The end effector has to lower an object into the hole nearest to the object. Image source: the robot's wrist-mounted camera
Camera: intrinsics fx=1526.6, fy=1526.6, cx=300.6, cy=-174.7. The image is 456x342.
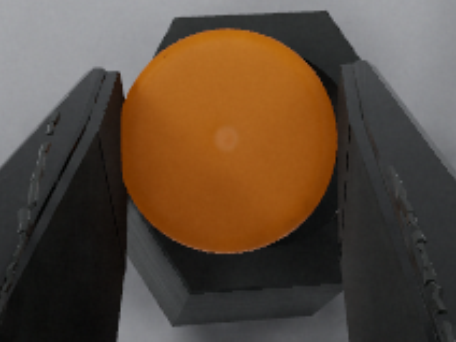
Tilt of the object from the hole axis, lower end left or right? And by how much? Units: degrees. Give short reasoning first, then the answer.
Lower end at (231, 142)
10 mm back along its center line: (226, 138)
If it were straight, that would be at (241, 119)
The difference has a component of 14.6 px left
At about 10.58 px/mm, that's 14.6 / 10.58 = 1.4 mm
Its top leans asin(1.4 / 10) = 8° that way, so its lower end points right
Final answer: right, 8°

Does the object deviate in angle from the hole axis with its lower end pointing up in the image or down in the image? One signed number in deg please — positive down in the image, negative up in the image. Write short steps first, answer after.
Lower end at (231, 142)
10 mm back along its center line: (226, 138)
If it were straight, that would be at (241, 119)
The difference has a component of 19.0 px down in the image
At about 10.55 px/mm, that's 19.0 / 10.55 = 1.8 mm
Its top leans asin(1.8 / 10) = 10° that way, so its lower end points up in the image
Final answer: -10

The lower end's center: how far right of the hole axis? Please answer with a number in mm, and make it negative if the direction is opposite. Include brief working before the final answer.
Lower end at (231, 142), hole at (261, 145)
Gap along the axis ≈ 14.6 mm
Pushed straight in, it lands at (218, 172)
Its miss has a component of 42.6 px left
Scale that way ≈ 9.09 px/mm
Offset = 42.6 / 9.09 = 4.7 mm
Final answer: -4.7

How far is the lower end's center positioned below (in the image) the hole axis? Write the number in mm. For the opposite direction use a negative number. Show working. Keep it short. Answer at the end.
Lower end at (231, 142), hole at (261, 145)
Gap along the axis ≈ 14.6 mm
Pushed straight in, it lands at (218, 172)
Its miss has a component of 28.4 px down in the image
Scale that way ≈ 9.14 px/mm
Offset = 28.4 / 9.14 = 3.1 mm
Final answer: 3.1
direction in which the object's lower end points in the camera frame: [0.00, 0.24, 0.97]
